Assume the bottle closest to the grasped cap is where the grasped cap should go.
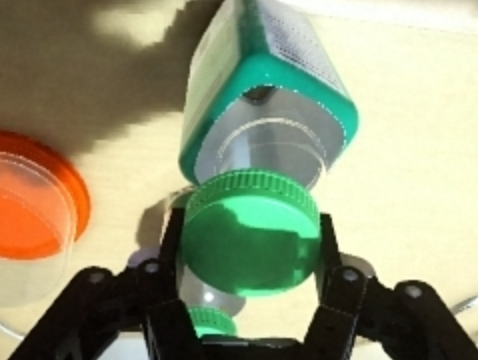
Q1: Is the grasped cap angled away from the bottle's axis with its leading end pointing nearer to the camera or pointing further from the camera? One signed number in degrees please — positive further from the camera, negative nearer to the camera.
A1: -0.6

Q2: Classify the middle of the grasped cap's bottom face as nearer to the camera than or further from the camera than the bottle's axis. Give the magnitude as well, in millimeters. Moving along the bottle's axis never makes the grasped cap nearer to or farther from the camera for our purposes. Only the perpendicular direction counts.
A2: 2 mm further

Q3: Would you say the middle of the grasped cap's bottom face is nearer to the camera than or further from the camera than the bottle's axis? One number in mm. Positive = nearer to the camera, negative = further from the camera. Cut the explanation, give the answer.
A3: -2

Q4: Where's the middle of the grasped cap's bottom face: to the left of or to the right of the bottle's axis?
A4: left

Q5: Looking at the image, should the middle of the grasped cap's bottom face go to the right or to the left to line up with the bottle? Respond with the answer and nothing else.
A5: right
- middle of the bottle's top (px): (270, 169)
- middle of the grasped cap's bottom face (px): (251, 222)
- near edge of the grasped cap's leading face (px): (244, 168)
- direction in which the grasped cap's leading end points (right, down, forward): [0.06, -0.56, 0.83]
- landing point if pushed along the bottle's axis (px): (247, 175)
